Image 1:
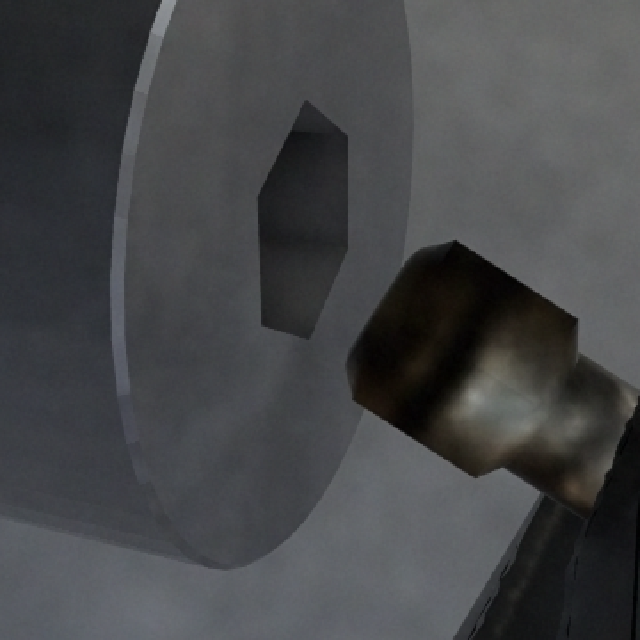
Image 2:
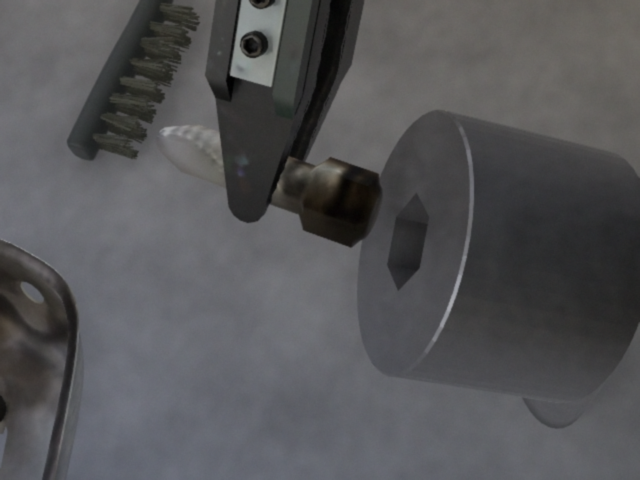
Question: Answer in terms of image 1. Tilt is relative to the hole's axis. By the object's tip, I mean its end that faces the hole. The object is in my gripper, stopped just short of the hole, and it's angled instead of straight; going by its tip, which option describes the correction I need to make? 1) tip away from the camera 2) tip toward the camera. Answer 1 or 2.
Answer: 1
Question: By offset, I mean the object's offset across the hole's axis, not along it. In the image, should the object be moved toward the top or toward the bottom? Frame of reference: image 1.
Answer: Top
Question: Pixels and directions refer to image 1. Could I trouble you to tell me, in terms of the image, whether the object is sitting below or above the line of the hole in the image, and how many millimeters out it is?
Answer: Below, 5.9 mm
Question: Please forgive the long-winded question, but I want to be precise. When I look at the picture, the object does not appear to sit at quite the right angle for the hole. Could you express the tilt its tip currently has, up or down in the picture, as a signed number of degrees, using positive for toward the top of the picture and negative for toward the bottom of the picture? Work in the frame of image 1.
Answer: +25°
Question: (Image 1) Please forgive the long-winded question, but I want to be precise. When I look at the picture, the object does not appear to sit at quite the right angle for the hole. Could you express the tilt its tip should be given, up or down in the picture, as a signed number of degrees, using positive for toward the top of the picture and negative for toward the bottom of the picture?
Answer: -25°
